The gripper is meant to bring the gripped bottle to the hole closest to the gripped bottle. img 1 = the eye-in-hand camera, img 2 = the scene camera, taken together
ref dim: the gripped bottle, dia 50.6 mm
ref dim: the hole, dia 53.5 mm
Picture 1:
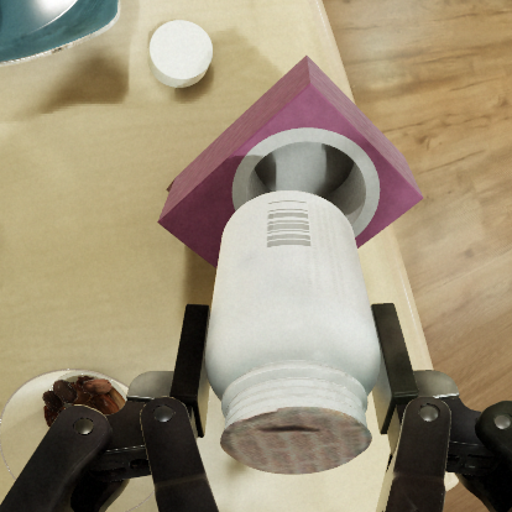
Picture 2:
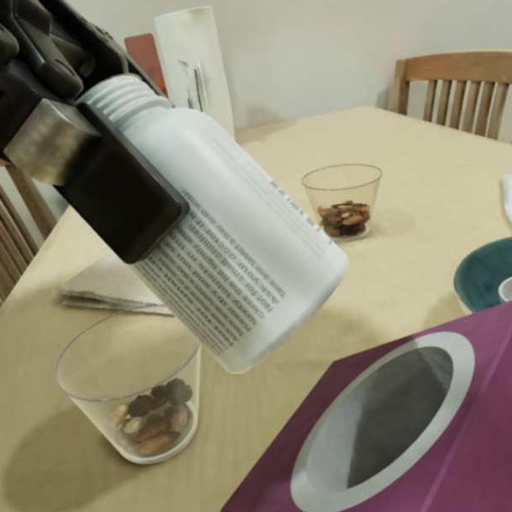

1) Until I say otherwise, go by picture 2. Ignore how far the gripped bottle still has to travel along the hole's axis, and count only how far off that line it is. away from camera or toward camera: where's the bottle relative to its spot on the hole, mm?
away from camera, 8.0 mm
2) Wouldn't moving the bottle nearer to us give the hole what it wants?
Yes
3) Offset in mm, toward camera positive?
-8.0 mm
